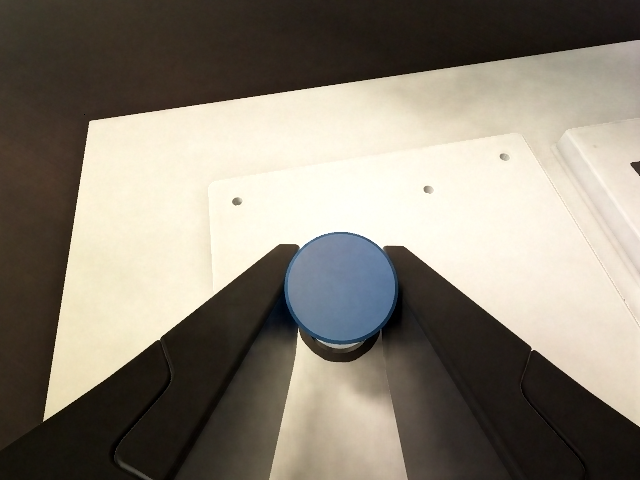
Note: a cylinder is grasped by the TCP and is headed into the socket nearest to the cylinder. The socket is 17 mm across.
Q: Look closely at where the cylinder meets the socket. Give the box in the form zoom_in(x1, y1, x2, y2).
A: zoom_in(220, 100, 510, 390)
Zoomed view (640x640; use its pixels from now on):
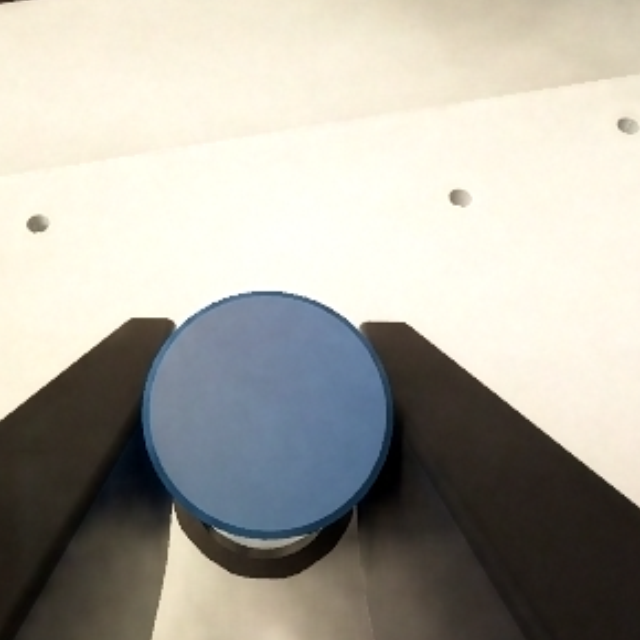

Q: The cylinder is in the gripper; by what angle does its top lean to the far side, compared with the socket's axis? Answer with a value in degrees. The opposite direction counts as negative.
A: -14

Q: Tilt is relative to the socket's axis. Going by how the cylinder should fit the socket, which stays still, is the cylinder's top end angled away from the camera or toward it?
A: The top end is angled 14 degrees toward the camera.

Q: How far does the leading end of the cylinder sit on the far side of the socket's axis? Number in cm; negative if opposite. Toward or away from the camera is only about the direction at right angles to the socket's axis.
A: 0.01

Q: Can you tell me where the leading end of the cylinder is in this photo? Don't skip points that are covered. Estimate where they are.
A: (263, 478)

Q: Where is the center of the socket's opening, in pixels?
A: (263, 487)

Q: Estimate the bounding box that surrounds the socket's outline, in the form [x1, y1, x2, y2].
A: [193, 421, 334, 558]

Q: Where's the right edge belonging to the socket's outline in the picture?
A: (334, 492)

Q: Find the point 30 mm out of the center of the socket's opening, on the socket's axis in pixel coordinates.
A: (268, 383)

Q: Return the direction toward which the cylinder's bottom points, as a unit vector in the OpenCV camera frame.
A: [0.04, 0.28, 0.96]

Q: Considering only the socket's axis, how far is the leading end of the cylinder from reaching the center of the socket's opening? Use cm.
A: 0.30 cm

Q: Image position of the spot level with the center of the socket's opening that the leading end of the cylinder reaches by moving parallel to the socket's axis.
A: (263, 486)

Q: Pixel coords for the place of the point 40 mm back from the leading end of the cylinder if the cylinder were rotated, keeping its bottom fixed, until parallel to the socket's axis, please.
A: (272, 311)

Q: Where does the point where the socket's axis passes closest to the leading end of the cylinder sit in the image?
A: (263, 479)
